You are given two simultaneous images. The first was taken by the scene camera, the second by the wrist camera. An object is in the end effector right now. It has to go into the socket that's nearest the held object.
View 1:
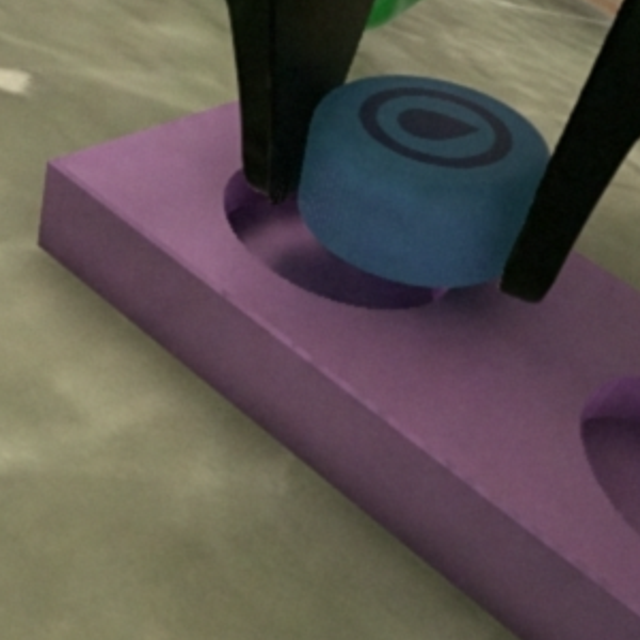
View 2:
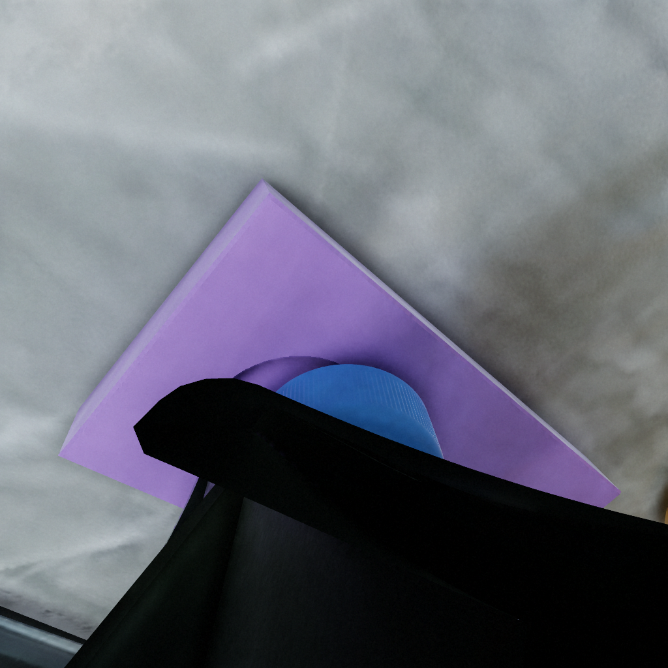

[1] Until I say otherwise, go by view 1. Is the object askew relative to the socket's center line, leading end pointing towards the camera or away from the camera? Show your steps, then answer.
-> Leading end at (412, 212)
10 mm back along its center line: (428, 152)
If it were straight, that would be at (439, 153)
The difference has a component of 2.0 px towards the camera
At about 3.23 px/mm, that's 2.0 / 3.23 = 0.6 mm
Its rear end leans asin(0.6 / 10) = 3° that way, so its leading end points away from the camera
Final answer: away
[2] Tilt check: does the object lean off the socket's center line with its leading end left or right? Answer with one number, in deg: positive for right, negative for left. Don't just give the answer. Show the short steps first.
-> Leading end at (412, 212)
10 mm back along its center line: (428, 152)
If it were straight, that would be at (439, 153)
The difference has a component of 11.1 px left
At about 7.4 px/mm, that's 11.1 / 7.4 = 1.5 mm
Its rear end leans asin(1.5 / 10) = 9° that way, so its leading end points right
Final answer: 9
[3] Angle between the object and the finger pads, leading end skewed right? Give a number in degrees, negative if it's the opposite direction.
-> 0
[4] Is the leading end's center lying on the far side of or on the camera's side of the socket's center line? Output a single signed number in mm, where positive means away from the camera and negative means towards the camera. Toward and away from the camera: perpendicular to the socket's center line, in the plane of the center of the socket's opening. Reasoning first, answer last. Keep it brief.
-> View 1: leading end at (412, 212), socket at (342, 225)
View 2: leading end at (343, 439), socket at (292, 435)
Let g be the gap along the axis, d the offset away from view 1's camera, and s the offset to the right in view 1
s ≈ 8.3 mm
In view 1 it looks 5.5 mm out along the axis: 0.85 g + 0.53 d - 0.02 s = 5.5
In view 2 it looks 3.0 mm out along the axis: 0.63 g - 0.67 d + 0.38 s = 3.0
Solving: g = 4.1 mm, d = 4.1 mm
Final answer: 4.1
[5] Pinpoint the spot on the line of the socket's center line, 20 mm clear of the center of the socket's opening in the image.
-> (393, 101)
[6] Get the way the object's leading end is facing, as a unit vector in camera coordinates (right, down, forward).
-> [-0.13, 0.73, 0.67]
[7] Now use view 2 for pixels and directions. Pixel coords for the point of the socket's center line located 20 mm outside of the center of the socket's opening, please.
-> (309, 516)
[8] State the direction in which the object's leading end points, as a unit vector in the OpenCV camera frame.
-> [-0.05, -0.45, 0.89]
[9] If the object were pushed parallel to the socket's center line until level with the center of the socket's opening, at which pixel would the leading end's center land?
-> (338, 426)
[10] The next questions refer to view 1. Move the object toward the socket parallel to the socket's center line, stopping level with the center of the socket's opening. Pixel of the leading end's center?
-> (401, 235)
